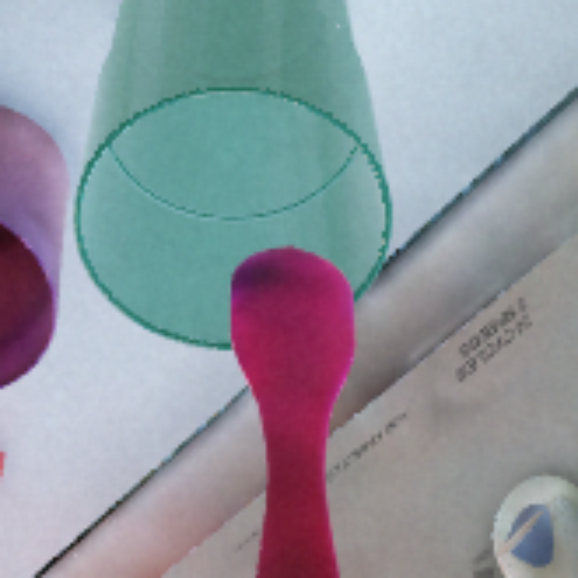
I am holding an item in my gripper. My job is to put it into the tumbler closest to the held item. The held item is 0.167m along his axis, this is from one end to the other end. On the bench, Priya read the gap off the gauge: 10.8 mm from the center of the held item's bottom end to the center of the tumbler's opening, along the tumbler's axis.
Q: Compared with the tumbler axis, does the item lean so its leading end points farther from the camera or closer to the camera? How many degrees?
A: 2° farther
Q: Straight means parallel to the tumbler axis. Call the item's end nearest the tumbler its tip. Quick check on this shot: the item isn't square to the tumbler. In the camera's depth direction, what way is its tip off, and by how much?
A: Away from the camera, 2°
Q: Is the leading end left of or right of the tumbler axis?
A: Right
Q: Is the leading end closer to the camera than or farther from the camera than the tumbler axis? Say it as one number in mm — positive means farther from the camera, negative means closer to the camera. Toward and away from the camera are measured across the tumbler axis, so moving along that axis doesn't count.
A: -0.2
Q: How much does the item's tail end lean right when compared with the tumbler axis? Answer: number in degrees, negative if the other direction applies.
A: -1
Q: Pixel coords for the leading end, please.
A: (290, 250)
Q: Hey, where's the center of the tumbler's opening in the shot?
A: (233, 226)
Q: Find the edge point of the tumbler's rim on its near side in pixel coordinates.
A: (228, 93)
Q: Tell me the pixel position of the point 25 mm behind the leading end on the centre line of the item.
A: (292, 314)
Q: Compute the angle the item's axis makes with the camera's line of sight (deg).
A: 34
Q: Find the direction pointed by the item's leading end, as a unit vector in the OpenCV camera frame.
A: [0.00, -0.48, 0.88]
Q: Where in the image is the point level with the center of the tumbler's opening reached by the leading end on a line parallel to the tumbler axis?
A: (289, 224)
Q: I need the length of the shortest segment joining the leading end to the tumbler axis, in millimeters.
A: 13.7
